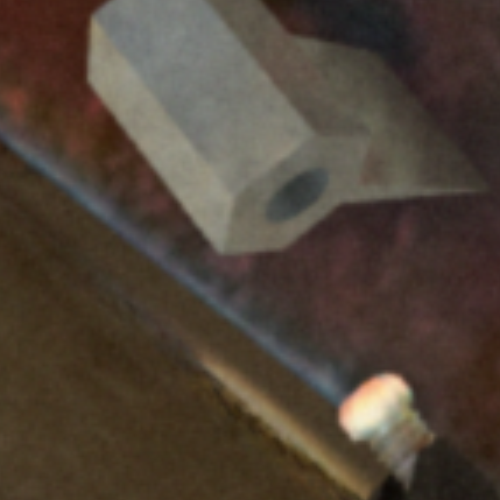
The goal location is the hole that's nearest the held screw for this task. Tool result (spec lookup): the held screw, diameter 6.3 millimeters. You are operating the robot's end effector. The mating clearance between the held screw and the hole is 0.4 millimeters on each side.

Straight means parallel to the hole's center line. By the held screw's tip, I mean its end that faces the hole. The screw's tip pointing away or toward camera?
toward
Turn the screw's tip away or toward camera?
away
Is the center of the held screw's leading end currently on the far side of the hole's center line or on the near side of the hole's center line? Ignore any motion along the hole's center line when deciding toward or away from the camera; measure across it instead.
Near side
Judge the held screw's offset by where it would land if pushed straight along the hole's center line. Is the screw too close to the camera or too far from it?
Too close
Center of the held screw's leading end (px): [361, 389]
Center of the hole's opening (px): [297, 195]
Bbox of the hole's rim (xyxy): [265, 168, 329, 222]
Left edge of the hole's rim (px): [266, 219]
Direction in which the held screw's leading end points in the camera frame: [-0.62, -0.77, 0.17]
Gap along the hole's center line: 19.0 mm
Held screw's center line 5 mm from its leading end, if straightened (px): [396, 435]
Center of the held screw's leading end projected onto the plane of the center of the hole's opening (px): [236, 226]
